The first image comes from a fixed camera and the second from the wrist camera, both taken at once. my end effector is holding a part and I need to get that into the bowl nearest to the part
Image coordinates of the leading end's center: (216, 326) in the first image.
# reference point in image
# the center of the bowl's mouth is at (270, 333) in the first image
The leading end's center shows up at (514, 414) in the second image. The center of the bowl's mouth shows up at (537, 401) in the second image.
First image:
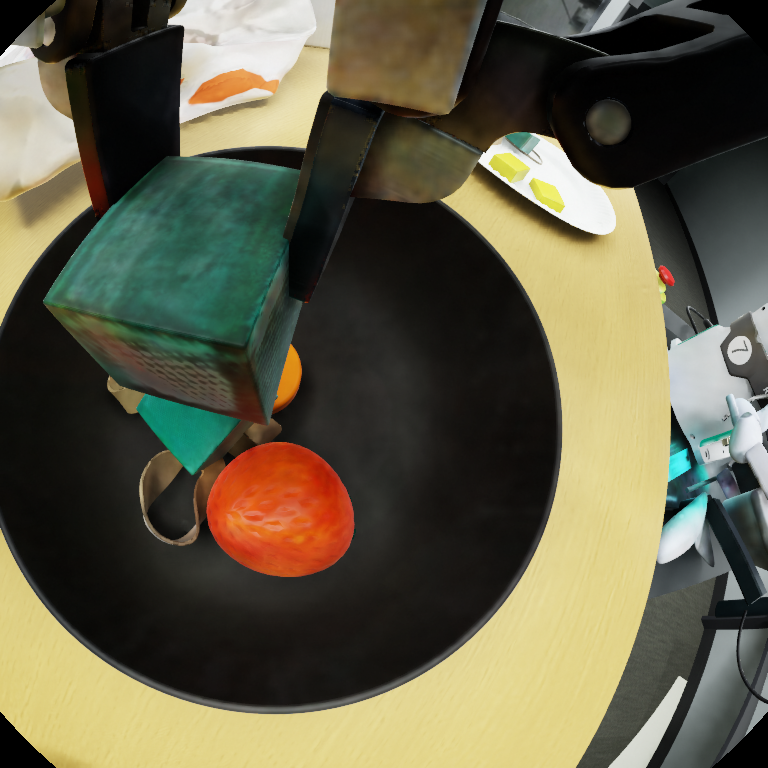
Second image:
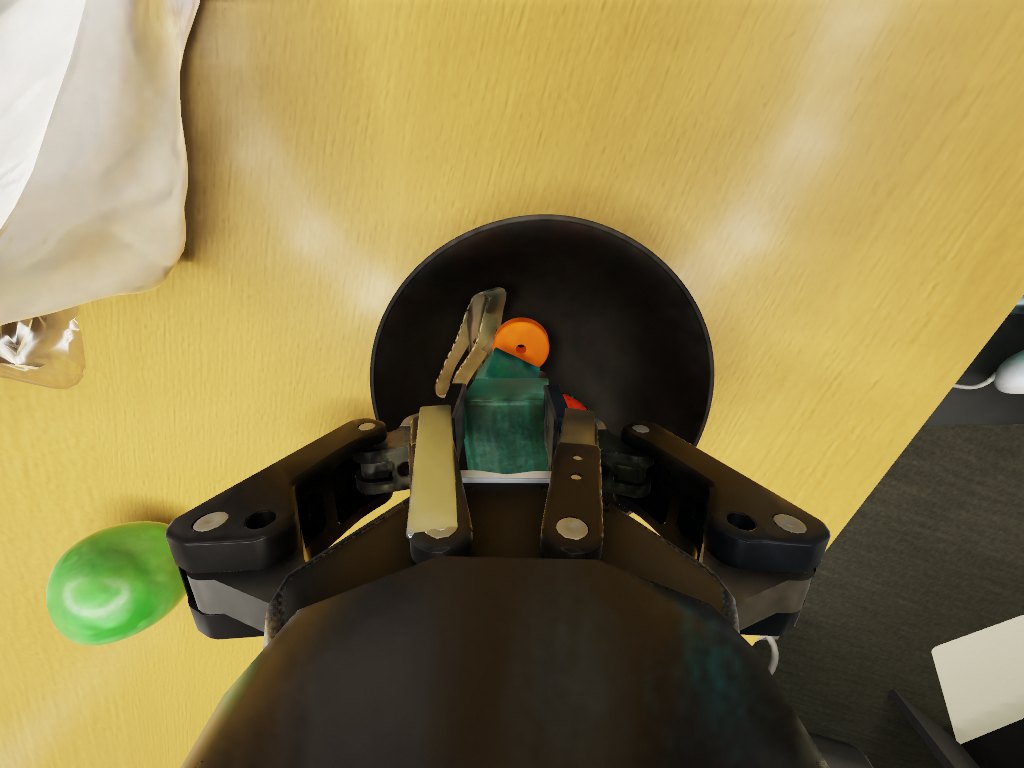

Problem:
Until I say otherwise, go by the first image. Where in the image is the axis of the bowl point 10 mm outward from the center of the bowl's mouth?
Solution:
(270, 309)
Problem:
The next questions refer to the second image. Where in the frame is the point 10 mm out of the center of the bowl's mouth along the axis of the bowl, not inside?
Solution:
(537, 409)
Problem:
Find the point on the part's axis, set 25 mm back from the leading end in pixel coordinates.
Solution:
(508, 438)
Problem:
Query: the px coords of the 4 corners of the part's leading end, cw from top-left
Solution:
(475, 378), (548, 376), (551, 448), (482, 449)
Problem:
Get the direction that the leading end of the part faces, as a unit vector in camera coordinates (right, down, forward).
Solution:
[0.11, -0.34, 0.93]
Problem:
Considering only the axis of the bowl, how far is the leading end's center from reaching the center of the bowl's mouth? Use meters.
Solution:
0.005 m
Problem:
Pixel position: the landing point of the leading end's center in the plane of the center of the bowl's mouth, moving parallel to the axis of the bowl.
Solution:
(514, 409)
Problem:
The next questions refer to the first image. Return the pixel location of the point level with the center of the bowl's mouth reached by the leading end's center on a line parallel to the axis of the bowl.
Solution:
(218, 337)
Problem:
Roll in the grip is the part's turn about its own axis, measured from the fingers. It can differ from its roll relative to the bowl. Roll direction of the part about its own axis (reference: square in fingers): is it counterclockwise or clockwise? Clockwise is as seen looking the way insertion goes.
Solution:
Counterclockwise
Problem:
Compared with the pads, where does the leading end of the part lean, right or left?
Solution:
Right
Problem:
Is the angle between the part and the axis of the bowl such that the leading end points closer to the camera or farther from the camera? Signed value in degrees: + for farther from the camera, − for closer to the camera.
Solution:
-3
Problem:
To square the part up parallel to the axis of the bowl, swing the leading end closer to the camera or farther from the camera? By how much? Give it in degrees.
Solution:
Farther, 3 degrees
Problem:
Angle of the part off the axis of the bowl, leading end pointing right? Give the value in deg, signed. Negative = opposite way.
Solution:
2
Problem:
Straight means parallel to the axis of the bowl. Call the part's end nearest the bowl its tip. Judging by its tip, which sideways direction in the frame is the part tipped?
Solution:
Right
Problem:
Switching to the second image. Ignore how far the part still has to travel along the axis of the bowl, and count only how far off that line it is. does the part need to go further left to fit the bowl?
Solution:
no
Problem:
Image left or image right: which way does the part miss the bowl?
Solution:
Image left
